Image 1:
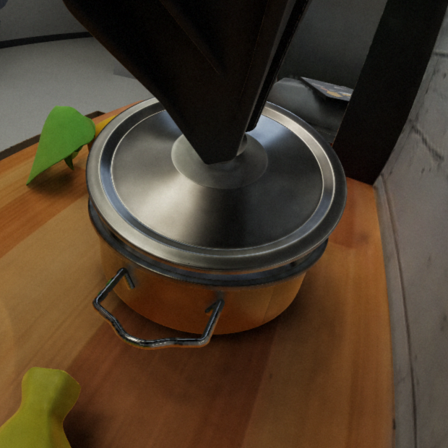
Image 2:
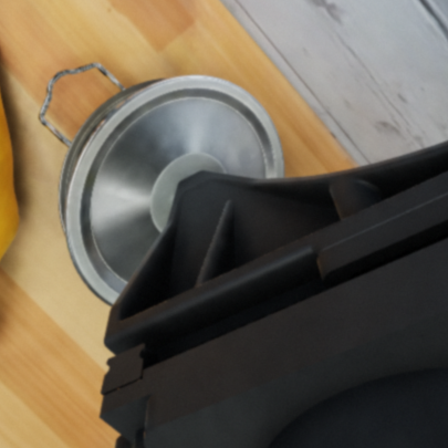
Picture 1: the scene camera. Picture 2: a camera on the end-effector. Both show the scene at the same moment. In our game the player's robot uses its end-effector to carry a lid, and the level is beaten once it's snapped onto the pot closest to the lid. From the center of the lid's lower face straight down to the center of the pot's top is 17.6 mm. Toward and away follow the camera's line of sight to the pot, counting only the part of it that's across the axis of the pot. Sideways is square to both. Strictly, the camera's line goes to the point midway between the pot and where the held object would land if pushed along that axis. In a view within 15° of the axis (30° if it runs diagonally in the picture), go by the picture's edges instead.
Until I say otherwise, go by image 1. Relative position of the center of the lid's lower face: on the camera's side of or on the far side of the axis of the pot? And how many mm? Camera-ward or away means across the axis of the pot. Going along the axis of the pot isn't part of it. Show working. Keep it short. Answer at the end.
Image 1: leading end at [219, 162], pot at [211, 199]
Image 2: leading end at [187, 193], pot at [174, 186]
Let g be the gap along the axis, d the offset away from image 1's camera, and s the offset to the right in image 1
s ≈ 0.2 mm
In image 1 it looks 14.5 mm out along the axis: 0.87 g + 0.5 d = 14.5
In image 2 it looks 6.1 mm out along the axis: 0.26 g - 0.97 d = 6.1
Solving: g = 17.6 mm, d = -1.6 mm
So: camera's side, 1.6 mm
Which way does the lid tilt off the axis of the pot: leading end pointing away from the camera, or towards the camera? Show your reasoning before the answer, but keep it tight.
If it were straight, the lid would be seen about 66° from end-on
It's seen about 49° from end-on
Its back end leans 66 - 49 = 17° towards the camera, so its leading end points away from the camera
So: away
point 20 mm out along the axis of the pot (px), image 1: [219, 154]
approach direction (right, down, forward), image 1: [-0.24, 0.85, 0.47]
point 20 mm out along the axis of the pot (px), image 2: [185, 193]
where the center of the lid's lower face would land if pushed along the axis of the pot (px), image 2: [177, 187]
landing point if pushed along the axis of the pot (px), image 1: [211, 201]
